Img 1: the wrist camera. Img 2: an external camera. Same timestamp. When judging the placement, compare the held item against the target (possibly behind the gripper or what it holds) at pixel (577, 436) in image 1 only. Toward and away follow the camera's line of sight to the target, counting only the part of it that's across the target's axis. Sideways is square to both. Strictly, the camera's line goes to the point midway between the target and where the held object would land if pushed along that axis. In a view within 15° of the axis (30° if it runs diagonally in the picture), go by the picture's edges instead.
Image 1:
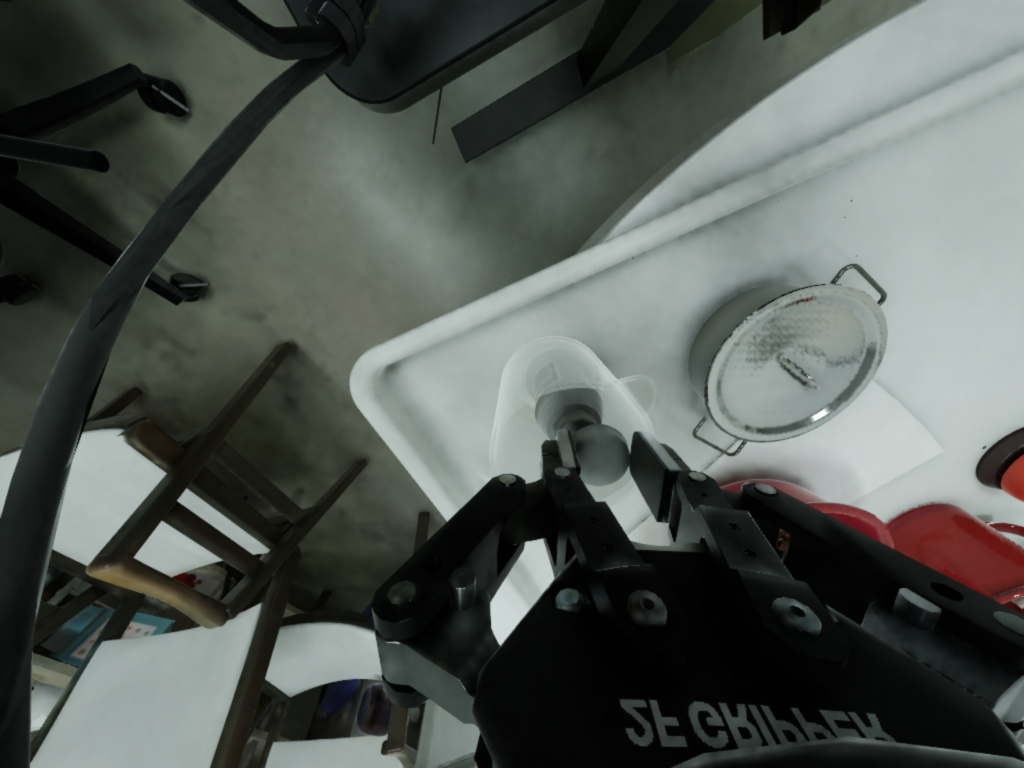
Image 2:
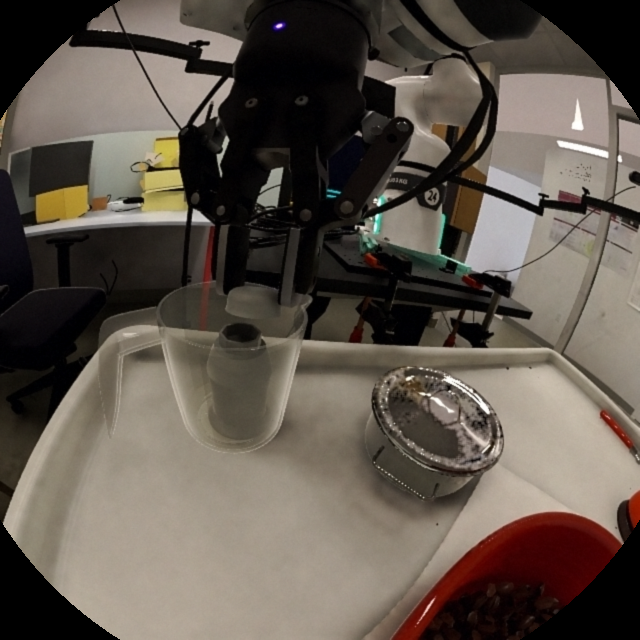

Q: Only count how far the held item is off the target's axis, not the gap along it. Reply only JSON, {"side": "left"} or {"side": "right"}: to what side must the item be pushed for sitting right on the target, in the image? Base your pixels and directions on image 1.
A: {"side": "left"}
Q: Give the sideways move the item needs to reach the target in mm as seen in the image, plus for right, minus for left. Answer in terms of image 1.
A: -6 mm
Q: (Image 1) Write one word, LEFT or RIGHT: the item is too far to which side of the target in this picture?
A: RIGHT
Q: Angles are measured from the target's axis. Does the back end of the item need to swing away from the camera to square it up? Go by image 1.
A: Yes
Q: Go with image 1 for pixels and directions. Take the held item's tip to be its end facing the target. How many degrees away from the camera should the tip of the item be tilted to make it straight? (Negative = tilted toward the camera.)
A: -11°
